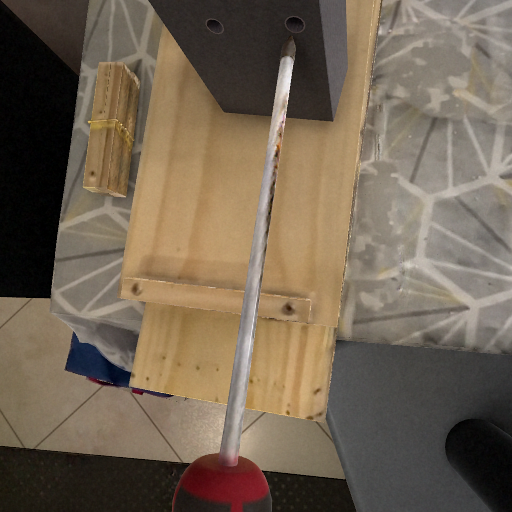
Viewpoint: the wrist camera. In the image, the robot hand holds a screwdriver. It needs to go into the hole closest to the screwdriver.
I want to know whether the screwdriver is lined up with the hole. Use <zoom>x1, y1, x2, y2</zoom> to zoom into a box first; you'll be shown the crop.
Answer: <zoom>230, 0, 350, 120</zoom>
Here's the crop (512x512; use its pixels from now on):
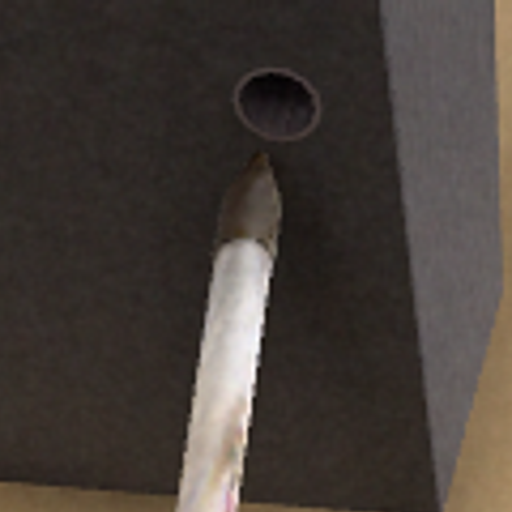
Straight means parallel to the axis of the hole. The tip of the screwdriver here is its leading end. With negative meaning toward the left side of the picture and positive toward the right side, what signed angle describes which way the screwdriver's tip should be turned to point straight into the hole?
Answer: +7°
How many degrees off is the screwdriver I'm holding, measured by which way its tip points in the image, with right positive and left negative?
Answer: -7°
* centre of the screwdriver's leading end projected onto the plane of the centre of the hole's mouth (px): [264, 135]
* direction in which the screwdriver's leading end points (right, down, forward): [0.12, -0.95, 0.30]
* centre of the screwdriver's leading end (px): [257, 159]
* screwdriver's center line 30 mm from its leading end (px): [228, 418]
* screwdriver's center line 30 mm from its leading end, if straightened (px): [170, 464]
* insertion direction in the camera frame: [0.27, -0.96, 0.07]
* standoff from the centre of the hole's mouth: 2.4 mm
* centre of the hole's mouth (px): [277, 104]
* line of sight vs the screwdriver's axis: 36 degrees
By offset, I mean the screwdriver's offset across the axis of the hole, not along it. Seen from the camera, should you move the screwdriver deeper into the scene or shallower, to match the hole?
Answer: Shallower
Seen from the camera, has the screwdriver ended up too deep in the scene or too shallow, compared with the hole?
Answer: Too deep
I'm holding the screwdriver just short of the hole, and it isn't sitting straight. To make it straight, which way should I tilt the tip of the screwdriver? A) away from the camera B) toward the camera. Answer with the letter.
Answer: B
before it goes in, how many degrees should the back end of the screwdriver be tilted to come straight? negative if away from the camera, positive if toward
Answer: -15°
